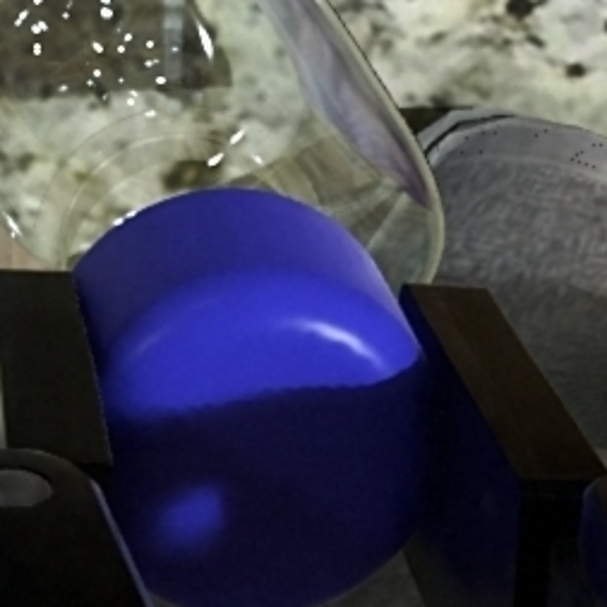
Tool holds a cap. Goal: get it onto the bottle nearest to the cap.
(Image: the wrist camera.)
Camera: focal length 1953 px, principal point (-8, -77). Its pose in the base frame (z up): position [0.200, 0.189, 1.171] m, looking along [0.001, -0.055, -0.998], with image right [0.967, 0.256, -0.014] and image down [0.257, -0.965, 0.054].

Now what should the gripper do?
Swing the cap's tail end 4° left and 11° up in the image, pivoting on its leading end. Then push it straight on.

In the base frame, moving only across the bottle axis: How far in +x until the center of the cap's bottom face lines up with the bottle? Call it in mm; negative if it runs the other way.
-0.5

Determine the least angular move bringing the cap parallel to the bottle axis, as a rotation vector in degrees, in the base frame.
[-9, -6, 0]

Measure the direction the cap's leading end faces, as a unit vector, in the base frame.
[-0.11, 0.16, -0.98]

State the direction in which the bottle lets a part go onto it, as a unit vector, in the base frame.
[0.00, 0.00, -1.00]
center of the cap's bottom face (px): (220, 353)
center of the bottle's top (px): (192, 286)
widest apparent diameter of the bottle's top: 258 px
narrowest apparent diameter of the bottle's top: 249 px
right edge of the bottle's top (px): (322, 287)
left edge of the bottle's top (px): (63, 286)
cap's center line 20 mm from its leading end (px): (263, 469)
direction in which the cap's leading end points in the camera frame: [-0.05, -0.24, 0.97]

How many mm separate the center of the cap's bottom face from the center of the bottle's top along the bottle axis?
Can't tell exactly from nearly end-on: probably 13 to 34 mm. A look from the side would help.
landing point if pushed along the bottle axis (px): (196, 290)
